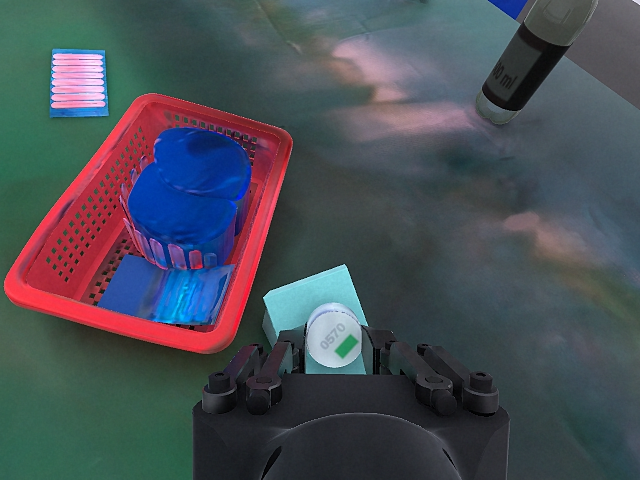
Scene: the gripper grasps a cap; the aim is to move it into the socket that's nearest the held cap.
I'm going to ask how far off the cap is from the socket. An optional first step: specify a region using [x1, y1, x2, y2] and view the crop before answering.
[230, 240, 400, 410]
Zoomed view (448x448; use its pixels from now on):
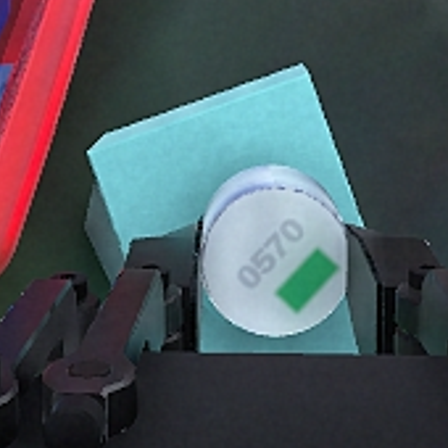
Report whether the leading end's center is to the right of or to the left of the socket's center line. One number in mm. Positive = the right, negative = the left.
+3
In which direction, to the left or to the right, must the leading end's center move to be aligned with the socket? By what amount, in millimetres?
left, 3 mm
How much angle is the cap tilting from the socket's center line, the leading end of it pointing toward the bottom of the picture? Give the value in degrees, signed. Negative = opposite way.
-1
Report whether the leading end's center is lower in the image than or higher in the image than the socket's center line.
higher
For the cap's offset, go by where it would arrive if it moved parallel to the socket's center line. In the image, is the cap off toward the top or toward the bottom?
Top
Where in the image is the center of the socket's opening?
[259, 259]
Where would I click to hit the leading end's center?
[271, 234]
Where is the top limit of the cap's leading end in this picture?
[271, 164]
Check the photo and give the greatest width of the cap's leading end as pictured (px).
142 px
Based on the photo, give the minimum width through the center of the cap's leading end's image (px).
140 px
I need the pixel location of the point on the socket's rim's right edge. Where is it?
[332, 259]
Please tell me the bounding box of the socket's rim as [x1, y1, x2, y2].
[187, 187, 332, 331]
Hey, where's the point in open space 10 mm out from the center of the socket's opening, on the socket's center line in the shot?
[260, 270]
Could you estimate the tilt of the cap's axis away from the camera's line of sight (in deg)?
14 degrees
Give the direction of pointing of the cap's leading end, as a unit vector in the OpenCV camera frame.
[0.00, -0.02, 1.00]
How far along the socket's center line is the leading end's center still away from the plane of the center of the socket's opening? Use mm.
Can't tell exactly when looking along the axis: roughly 4 to 30 mm. A look from the side would help.
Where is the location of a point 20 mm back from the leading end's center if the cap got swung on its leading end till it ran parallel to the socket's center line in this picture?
[273, 258]
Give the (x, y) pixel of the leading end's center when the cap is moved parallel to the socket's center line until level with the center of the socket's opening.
[270, 223]
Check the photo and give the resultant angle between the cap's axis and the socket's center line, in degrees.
1 degree
